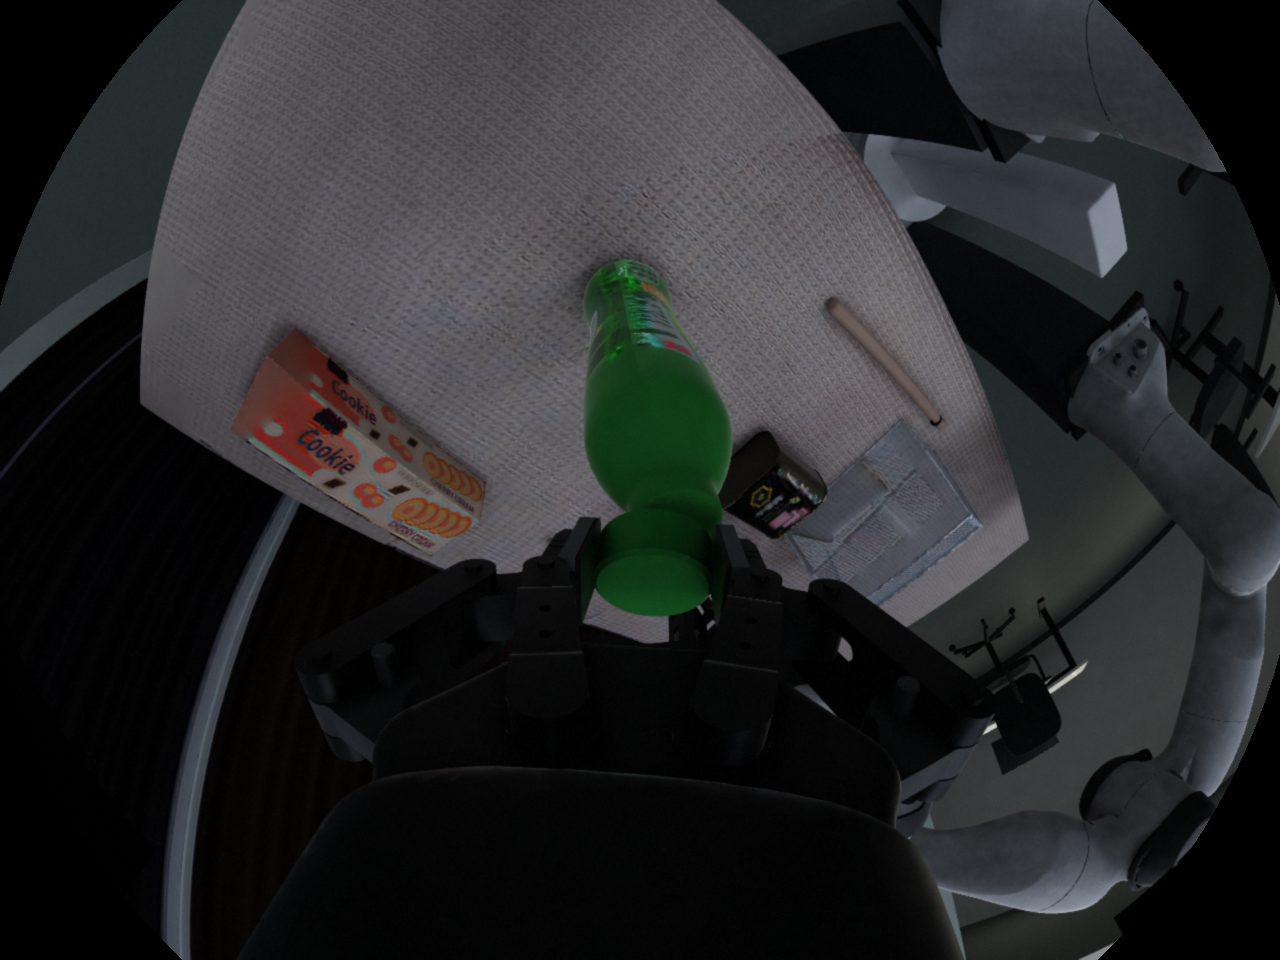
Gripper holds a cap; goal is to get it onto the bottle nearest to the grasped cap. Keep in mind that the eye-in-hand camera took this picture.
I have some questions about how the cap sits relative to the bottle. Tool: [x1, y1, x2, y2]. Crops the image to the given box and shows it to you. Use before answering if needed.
[530, 410, 770, 650]
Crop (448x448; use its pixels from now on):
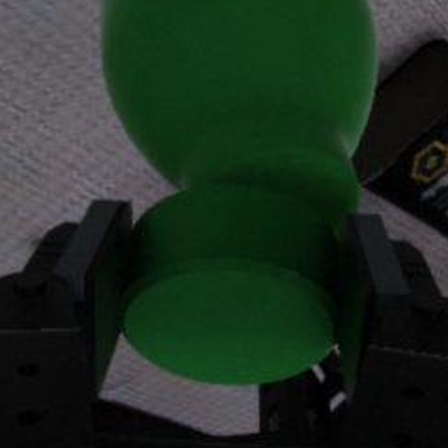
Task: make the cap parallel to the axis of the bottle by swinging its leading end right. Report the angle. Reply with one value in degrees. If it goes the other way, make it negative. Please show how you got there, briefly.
Leading end at (233, 256)
10 mm back along its center line: (230, 299)
If it were straight, that would be at (240, 298)
The difference has a component of 9.9 px left
At about 5.51 px/mm, that's 9.9 / 5.51 = 1.8 mm
Its rear end leans asin(1.8 / 10) = 10° that way, so its leading end points right
Answer: -10
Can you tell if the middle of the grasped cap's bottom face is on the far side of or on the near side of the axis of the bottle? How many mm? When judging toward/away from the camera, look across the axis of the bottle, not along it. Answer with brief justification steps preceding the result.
Leading end at (233, 256), bottle at (276, 218)
Gap along the axis ≈ 5.6 mm
Pushed straight on, it lands at (230, 234)
Its miss has a component of 7.0 px to the far side
Scale that way ≈ 3.39 px/mm
Offset = 7.0 / 3.39 = 2.1 mm
Answer: far side, 2.1 mm
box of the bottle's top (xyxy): [190, 155, 360, 272]
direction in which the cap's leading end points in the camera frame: [0.08, -0.69, 0.72]
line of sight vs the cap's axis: 52°
